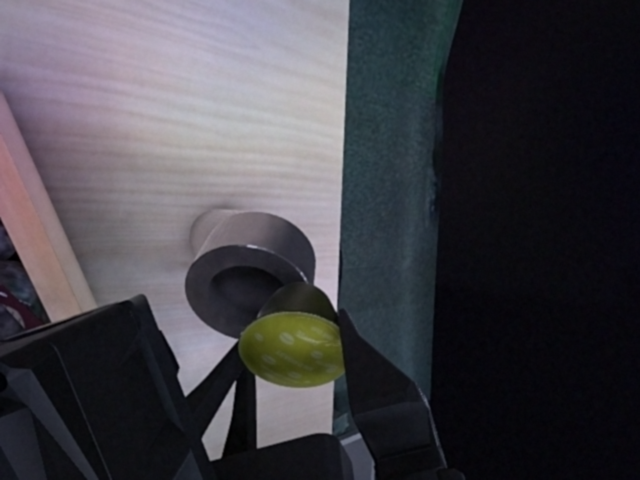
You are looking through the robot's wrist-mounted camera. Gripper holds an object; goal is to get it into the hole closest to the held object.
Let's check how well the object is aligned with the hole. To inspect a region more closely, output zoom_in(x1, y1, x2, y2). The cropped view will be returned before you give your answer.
zoom_in(100, 150, 430, 480)
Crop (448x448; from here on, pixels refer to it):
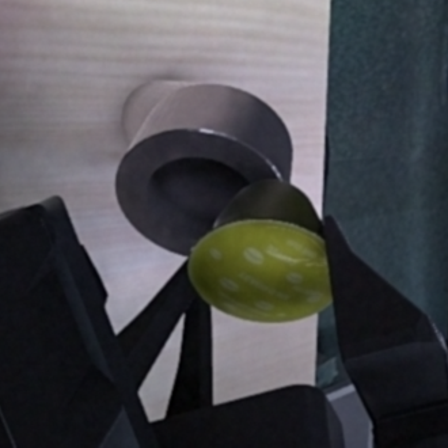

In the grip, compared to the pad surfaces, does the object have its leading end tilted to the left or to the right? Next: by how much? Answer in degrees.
Right, 6°

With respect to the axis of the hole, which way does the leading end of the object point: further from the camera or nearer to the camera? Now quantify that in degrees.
Nearer, 1°

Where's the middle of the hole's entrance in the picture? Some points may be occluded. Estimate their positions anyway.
(201, 201)

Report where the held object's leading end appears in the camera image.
(273, 205)

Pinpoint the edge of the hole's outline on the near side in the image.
(209, 158)

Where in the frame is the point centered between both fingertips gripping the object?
(264, 248)

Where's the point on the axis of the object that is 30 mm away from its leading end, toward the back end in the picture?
(266, 264)

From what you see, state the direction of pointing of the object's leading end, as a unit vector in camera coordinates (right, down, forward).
[0.03, -0.55, 0.84]

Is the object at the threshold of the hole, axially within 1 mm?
Yes

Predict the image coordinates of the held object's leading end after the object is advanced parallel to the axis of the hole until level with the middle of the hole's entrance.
(273, 204)
